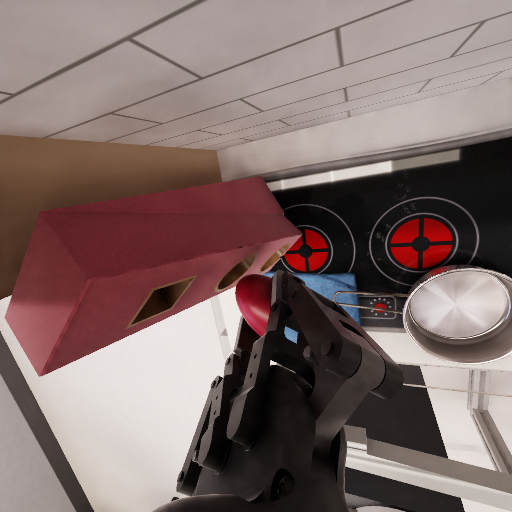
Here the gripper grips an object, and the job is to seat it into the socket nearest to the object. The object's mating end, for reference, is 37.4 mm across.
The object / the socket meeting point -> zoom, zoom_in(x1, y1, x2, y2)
zoom_in(190, 220, 290, 320)
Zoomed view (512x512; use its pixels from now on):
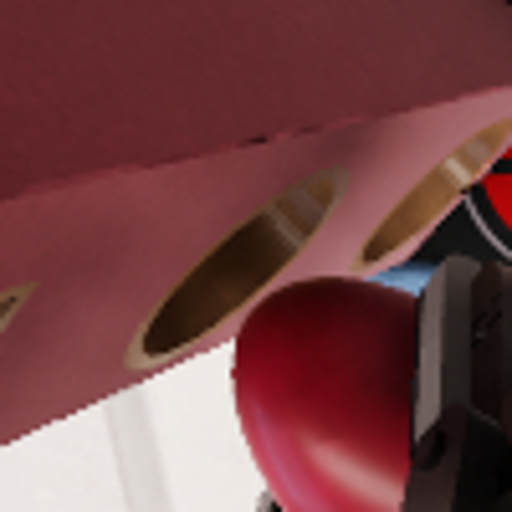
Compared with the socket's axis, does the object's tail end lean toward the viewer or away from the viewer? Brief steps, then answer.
If it were straight, the object would be seen about 78° from end-on
It's seen about 86° from end-on
Its tail end leans 86 - 78 = 8° away from the viewer, so its leading end points toward the viewer
Answer: Away
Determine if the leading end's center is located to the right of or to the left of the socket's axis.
Left
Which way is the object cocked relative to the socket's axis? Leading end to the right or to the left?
Left
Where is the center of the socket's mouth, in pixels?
(241, 269)
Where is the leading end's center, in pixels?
(253, 307)
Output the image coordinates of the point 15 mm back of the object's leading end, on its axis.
(333, 378)
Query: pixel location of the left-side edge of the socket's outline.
(145, 355)
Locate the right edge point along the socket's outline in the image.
(334, 185)
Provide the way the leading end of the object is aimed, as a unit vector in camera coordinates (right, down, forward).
[-0.75, -0.66, 0.08]
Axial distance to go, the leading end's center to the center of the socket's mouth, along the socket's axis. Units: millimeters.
8.2 mm
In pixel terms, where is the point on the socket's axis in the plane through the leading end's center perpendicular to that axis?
(276, 309)
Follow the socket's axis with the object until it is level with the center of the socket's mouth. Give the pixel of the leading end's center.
(216, 265)
